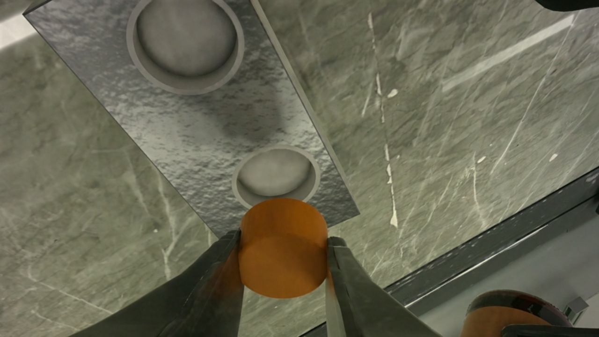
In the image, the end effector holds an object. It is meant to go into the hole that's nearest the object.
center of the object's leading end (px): (283, 233)
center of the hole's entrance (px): (276, 181)
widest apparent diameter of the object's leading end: 88 px
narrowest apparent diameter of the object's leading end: 66 px
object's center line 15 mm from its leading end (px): (282, 267)
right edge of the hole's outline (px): (315, 173)
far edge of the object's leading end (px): (288, 264)
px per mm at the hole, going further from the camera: 2.0
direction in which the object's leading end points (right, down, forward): [-0.01, -0.56, 0.83]

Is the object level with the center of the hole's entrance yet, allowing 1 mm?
no
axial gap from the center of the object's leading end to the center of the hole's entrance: 35 mm
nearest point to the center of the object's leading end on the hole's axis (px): (289, 248)
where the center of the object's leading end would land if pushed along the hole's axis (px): (270, 166)

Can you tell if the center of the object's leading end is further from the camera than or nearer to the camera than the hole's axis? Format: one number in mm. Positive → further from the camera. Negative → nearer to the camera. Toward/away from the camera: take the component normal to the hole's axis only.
-8

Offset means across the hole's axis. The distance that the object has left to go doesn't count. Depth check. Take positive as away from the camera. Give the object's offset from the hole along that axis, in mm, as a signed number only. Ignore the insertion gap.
-8

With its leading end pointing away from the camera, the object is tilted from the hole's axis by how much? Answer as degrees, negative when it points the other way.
5

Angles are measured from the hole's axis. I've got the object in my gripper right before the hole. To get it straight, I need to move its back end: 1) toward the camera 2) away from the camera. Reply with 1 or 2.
2

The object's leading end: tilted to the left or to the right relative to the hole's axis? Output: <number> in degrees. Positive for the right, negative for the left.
8

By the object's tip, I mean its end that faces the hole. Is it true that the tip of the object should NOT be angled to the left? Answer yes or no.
no
